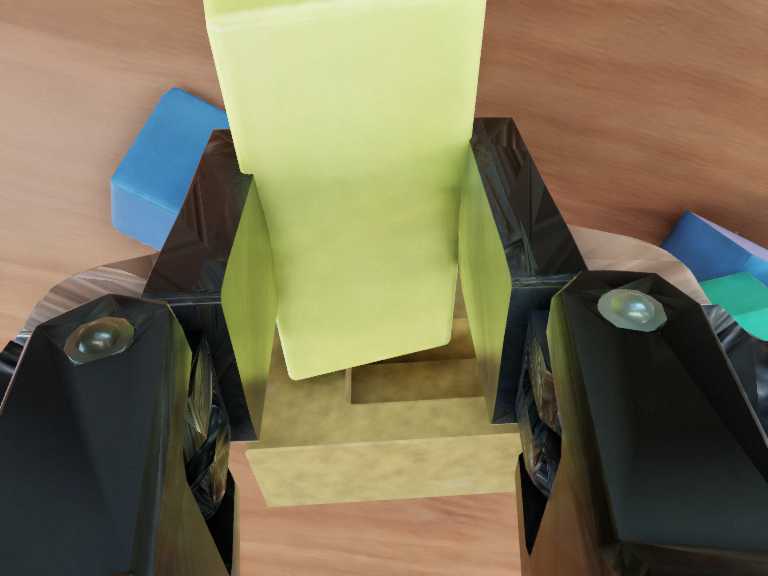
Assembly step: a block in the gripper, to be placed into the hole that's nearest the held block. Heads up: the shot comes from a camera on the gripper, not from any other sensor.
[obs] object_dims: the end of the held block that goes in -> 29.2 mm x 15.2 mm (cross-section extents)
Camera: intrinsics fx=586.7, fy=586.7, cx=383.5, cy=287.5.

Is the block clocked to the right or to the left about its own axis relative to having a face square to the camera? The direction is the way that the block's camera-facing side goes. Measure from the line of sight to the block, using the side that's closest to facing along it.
right

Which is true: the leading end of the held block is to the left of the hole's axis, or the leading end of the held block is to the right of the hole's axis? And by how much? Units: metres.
0.012 m left

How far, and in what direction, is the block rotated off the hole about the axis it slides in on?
13.0 degrees counterclockwise

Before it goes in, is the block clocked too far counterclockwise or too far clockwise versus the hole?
counterclockwise

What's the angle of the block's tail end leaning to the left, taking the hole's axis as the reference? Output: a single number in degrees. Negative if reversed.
-0.8

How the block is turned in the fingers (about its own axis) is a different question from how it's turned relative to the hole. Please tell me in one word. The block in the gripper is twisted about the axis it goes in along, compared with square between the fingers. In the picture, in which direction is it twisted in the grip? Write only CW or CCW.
CCW

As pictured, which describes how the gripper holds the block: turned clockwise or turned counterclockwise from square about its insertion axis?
It's held turned counterclockwise from square.

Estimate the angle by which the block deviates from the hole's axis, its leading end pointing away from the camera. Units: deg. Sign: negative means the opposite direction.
-1.4

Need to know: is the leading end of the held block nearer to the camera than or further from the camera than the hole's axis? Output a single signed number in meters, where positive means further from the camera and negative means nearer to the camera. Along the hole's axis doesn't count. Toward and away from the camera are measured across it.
0.000

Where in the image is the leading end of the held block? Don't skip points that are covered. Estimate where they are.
(363, 332)

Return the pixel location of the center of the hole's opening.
(429, 357)

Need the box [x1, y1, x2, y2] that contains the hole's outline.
[344, 315, 524, 404]

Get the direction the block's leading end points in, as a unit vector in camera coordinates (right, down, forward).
[0.02, 0.70, 0.72]

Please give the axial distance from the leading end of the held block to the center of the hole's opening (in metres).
0.008

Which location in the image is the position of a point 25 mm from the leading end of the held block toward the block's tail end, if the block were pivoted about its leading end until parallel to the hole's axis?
(354, 229)
